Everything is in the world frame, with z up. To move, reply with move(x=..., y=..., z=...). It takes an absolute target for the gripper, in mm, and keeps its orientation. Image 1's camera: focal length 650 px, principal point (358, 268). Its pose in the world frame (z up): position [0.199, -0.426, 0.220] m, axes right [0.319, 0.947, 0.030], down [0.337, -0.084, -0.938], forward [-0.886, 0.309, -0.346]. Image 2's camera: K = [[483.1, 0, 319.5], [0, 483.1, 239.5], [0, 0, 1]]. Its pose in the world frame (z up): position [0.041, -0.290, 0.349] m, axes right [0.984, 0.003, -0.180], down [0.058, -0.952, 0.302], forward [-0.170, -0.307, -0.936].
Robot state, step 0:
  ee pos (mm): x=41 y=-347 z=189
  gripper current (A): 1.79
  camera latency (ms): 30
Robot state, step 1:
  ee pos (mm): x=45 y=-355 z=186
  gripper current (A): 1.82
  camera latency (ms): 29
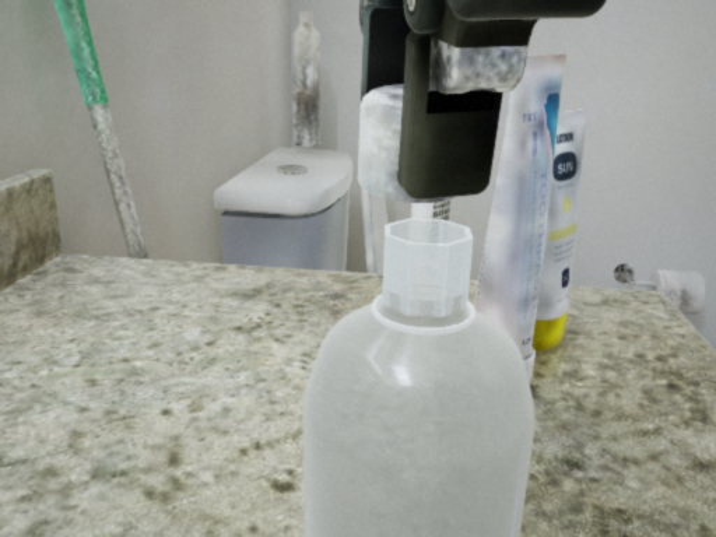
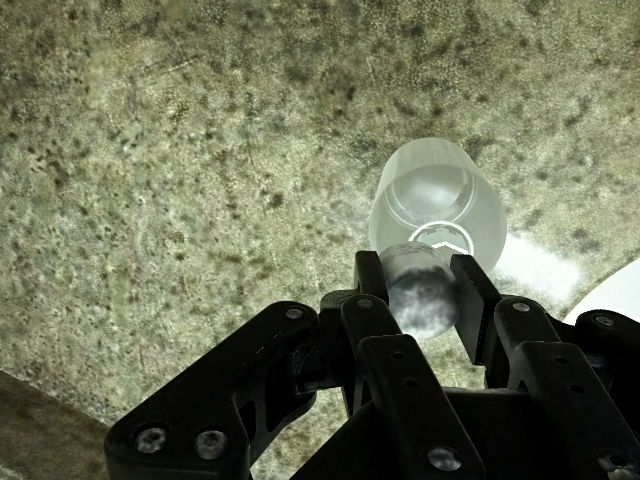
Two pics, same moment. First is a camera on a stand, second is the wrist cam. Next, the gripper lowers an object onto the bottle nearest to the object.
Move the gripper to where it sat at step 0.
move(x=41, y=-347, z=189)

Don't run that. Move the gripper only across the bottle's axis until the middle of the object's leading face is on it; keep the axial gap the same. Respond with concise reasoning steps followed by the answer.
Now at x=45 y=-355 z=186
Move by x=12 y=0 z=0
x: 45 + 12 = 57
y: -355 + 0 = -355
z: 186 + 0 = 186
Answer: move(x=57, y=-355, z=186)
